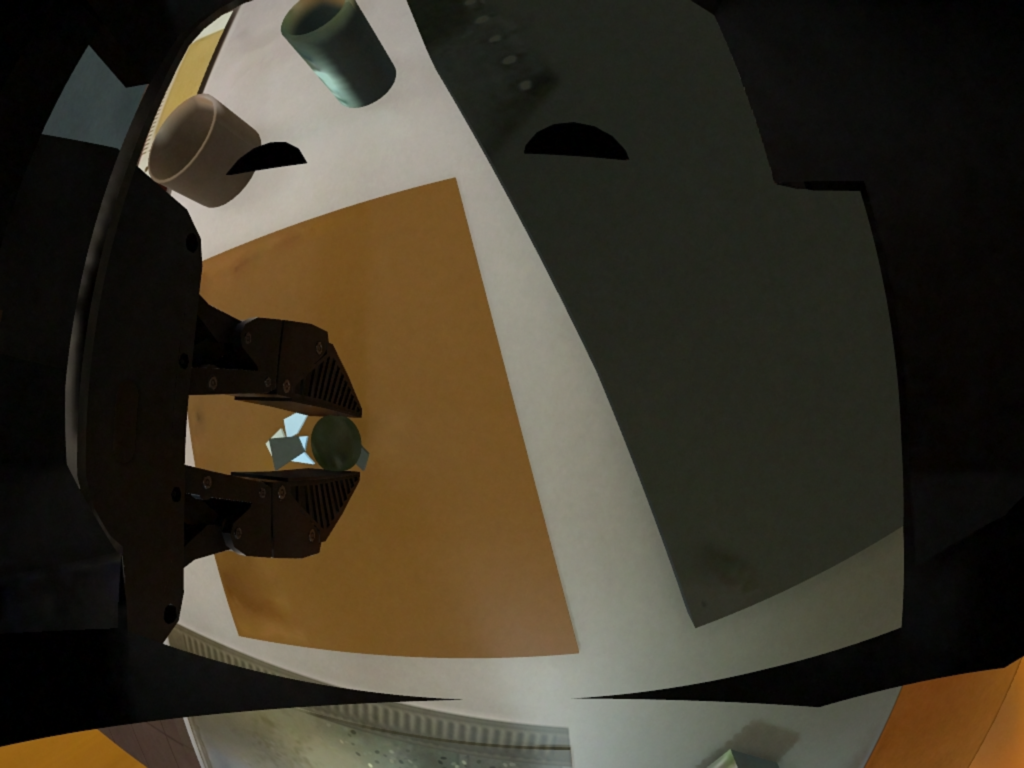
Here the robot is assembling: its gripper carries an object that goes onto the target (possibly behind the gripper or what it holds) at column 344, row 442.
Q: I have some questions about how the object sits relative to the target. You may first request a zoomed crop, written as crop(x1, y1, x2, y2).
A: crop(270, 380, 390, 500)
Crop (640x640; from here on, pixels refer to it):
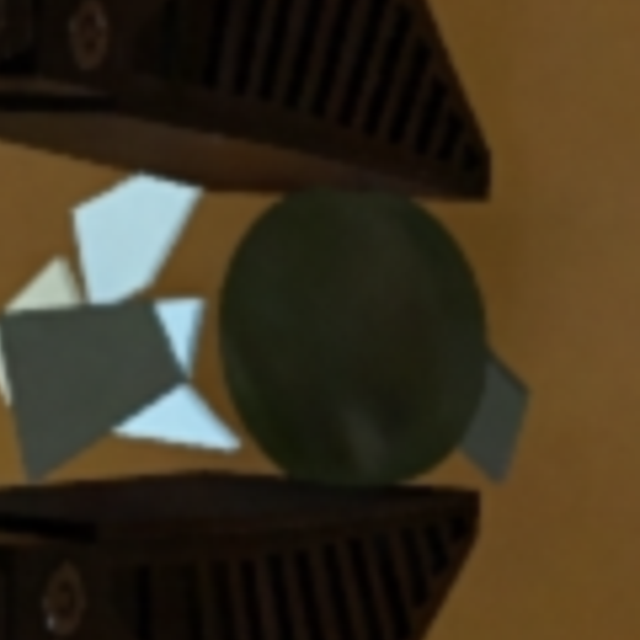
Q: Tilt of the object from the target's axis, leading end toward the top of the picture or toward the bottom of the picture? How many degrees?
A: Down, 2 degrees
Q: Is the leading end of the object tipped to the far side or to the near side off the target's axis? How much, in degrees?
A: Near side, 10 degrees
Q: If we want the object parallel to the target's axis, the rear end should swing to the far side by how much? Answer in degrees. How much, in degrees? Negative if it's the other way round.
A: -10
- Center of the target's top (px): (395, 331)
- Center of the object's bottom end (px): (373, 335)
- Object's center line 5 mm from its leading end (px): (337, 340)
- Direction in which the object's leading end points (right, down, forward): [0.30, 0.03, 0.95]
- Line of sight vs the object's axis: 39 degrees
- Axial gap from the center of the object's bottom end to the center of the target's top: 0.49 cm
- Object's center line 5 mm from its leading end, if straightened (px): (345, 341)
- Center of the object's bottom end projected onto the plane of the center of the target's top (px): (399, 330)
